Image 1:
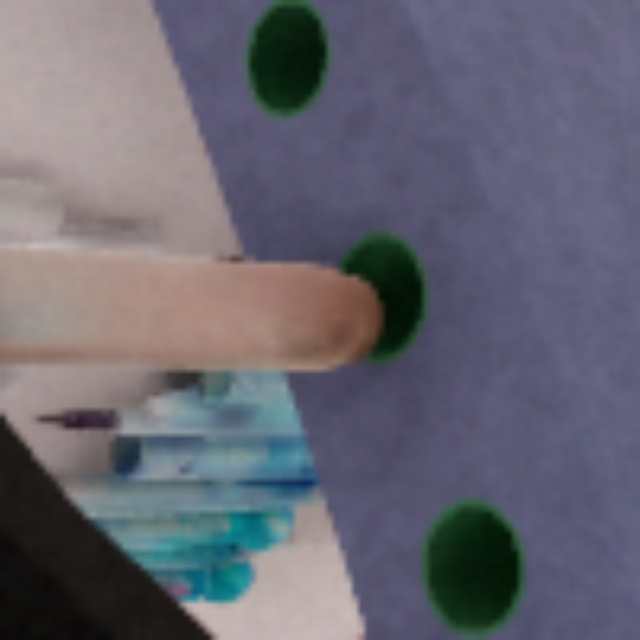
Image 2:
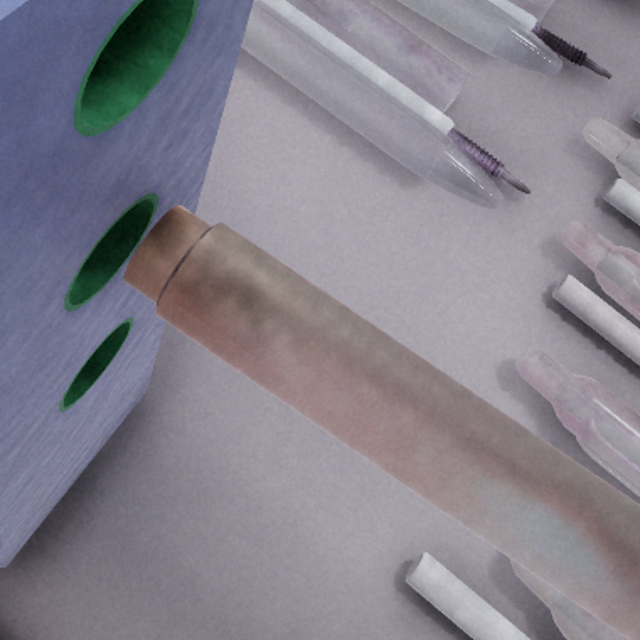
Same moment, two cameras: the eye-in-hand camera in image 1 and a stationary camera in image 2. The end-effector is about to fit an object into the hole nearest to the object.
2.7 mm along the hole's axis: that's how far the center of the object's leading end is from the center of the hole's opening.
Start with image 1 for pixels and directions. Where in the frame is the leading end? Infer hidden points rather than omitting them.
(351, 319)

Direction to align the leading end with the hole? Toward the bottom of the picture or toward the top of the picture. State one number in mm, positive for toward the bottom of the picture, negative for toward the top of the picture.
-2.5

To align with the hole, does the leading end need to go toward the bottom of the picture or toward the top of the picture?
up

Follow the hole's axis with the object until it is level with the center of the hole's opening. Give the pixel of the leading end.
(368, 320)

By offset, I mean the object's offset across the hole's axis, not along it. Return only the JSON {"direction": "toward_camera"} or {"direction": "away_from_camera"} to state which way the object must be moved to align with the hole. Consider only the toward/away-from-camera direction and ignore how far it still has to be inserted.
{"direction": "toward_camera"}

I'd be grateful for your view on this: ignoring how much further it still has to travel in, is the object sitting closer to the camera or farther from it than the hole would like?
farther

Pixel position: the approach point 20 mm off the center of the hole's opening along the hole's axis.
(245, 291)

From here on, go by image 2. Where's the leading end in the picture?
(152, 243)

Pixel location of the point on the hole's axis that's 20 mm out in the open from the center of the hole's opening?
(278, 367)

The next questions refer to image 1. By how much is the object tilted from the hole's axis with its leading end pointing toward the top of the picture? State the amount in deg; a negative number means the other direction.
0

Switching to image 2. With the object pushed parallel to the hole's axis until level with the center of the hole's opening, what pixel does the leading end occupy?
(130, 227)

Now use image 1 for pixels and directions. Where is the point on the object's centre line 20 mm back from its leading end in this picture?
(211, 314)

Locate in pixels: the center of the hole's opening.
(379, 297)

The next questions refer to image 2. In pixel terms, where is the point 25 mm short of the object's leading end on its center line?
(361, 385)

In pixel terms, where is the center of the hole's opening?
(113, 251)

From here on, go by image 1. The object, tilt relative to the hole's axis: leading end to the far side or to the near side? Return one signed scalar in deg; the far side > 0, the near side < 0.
-1
